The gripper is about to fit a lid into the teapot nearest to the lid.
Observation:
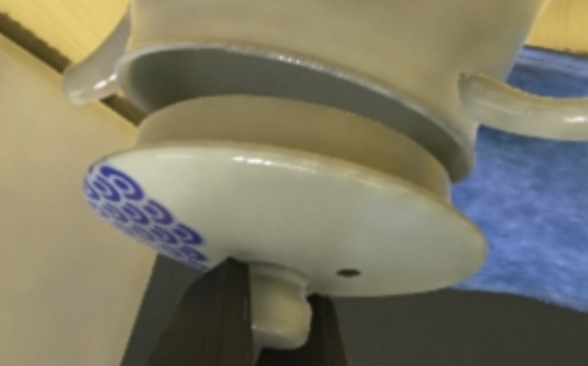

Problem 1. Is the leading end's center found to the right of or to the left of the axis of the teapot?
right
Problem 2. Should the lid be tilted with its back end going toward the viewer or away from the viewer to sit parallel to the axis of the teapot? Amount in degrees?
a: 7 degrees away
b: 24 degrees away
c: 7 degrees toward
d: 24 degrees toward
a
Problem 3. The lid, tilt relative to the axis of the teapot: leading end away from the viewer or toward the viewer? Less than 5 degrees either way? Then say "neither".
away
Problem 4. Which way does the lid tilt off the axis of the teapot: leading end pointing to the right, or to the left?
left
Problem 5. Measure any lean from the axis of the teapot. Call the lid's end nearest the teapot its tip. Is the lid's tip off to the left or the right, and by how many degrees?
The left, 5°
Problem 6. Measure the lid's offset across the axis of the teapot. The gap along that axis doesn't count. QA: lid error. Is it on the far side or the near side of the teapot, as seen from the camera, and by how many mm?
Near side, 2.2 mm
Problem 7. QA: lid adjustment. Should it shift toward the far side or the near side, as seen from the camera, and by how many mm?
Far side, 2.2 mm
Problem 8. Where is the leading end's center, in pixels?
[290, 165]
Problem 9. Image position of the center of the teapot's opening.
[288, 128]
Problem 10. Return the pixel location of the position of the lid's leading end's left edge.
[137, 135]
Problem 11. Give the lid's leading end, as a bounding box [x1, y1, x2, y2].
[137, 91, 451, 220]
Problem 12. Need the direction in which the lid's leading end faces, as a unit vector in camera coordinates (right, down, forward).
[0.18, -0.86, 0.48]
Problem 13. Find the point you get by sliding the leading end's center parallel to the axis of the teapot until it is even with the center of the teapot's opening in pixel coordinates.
[300, 127]
